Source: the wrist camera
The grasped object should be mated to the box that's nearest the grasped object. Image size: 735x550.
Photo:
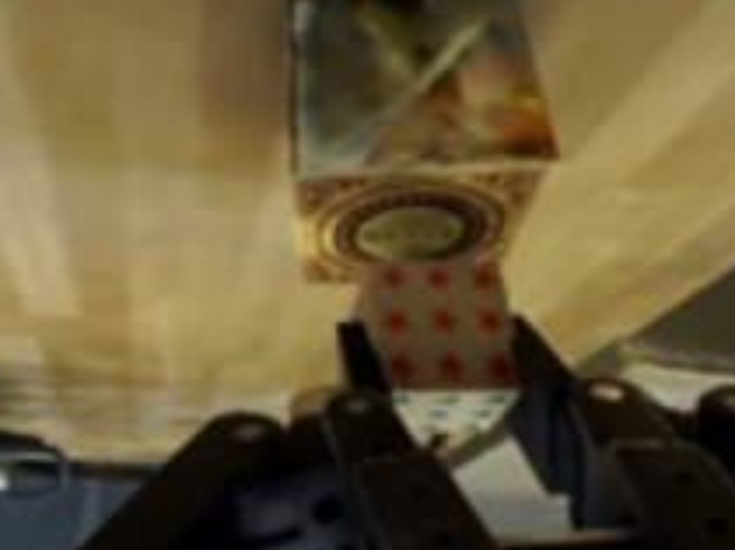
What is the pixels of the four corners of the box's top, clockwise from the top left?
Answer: (289, 173), (555, 161), (500, 279), (300, 287)
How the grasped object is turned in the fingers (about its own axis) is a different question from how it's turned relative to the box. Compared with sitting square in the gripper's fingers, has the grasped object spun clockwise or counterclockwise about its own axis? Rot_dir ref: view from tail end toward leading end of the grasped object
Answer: clockwise
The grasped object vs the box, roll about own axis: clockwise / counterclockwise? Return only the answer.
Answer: clockwise
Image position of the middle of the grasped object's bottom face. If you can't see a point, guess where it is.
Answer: (419, 288)
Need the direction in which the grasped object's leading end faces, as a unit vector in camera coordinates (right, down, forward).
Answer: [-0.02, -0.82, 0.57]
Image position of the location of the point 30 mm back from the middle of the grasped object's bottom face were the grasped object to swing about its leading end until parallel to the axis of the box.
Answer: (436, 415)
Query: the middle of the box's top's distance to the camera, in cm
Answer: 18.2 cm
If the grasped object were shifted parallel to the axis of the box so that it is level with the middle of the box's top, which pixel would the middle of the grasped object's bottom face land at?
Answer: (412, 233)
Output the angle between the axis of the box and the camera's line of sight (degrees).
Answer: 62°
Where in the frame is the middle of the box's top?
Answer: (409, 233)
